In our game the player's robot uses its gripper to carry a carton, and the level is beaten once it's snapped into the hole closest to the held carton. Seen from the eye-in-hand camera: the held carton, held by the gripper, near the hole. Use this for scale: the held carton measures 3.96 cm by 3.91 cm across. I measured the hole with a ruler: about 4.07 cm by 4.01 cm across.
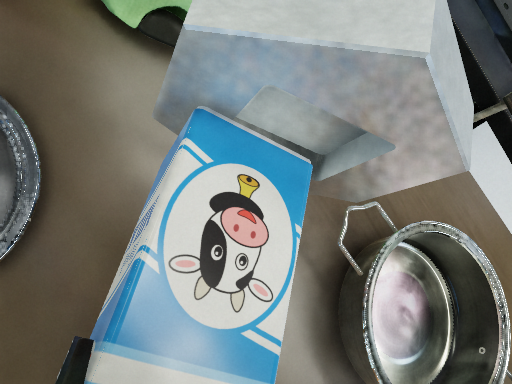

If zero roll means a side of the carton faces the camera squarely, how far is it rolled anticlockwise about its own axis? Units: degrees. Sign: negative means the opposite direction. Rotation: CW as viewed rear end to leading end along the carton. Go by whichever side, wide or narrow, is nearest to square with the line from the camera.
-15
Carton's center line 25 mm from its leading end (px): (213, 226)
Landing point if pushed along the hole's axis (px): (237, 147)
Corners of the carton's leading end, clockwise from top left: (199, 99), (315, 159), (257, 200), (164, 158)
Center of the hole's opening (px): (297, 142)
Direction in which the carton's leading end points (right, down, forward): [0.22, -0.85, 0.48]
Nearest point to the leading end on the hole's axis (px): (294, 155)
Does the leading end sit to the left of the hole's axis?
Yes
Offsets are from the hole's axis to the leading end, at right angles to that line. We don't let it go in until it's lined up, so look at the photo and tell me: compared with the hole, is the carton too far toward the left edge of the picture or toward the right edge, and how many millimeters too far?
Toward the left edge, 18.1 mm
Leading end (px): (234, 158)
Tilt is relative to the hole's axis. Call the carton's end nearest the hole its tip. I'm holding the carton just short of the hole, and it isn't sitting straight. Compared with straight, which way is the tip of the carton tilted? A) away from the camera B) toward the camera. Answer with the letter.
A
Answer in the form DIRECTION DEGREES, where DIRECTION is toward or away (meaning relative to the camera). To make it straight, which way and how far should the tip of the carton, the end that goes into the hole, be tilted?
toward 10
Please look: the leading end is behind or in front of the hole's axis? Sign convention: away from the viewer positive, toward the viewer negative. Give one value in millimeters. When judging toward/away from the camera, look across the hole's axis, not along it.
14.4
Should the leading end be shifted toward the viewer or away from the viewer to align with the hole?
Toward
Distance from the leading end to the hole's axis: 23.1 mm
